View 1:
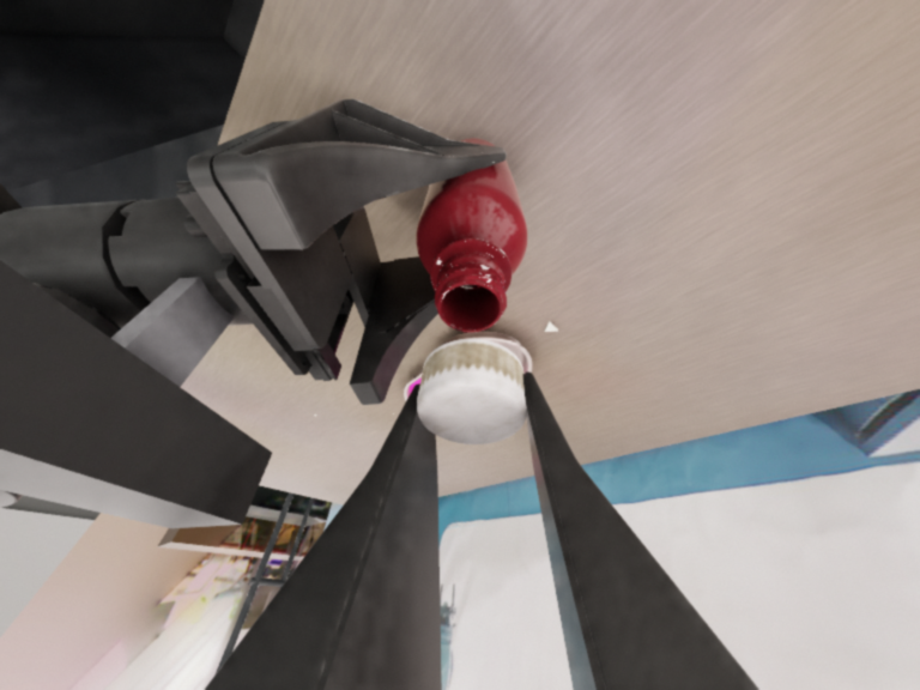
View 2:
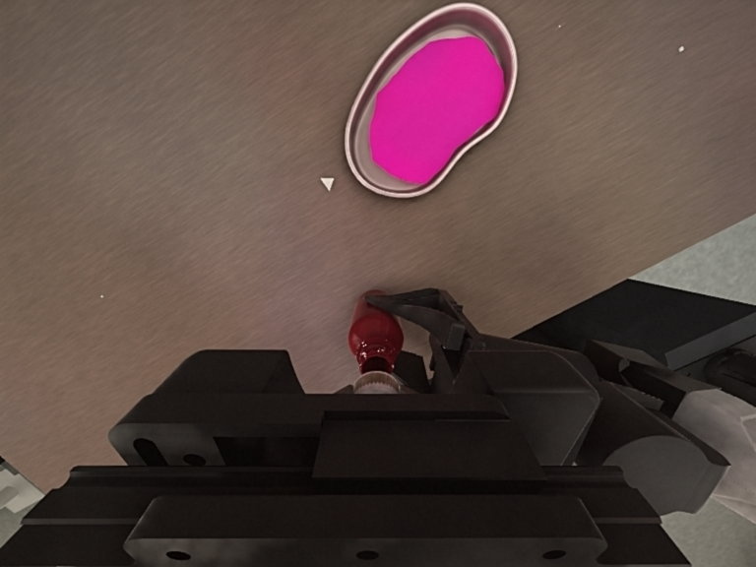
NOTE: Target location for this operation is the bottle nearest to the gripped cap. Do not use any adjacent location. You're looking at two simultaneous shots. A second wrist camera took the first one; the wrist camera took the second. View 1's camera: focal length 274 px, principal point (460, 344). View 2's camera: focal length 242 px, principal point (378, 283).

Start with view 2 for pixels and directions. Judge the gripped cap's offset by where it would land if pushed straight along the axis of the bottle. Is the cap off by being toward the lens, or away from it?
Toward the lens, 3 mm.
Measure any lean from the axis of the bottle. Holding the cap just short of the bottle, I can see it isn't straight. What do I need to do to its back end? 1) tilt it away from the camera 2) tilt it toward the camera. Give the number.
2
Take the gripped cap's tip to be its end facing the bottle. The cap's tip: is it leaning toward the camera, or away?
toward
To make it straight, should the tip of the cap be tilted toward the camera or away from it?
The tip should be tilted 5° away from the camera.
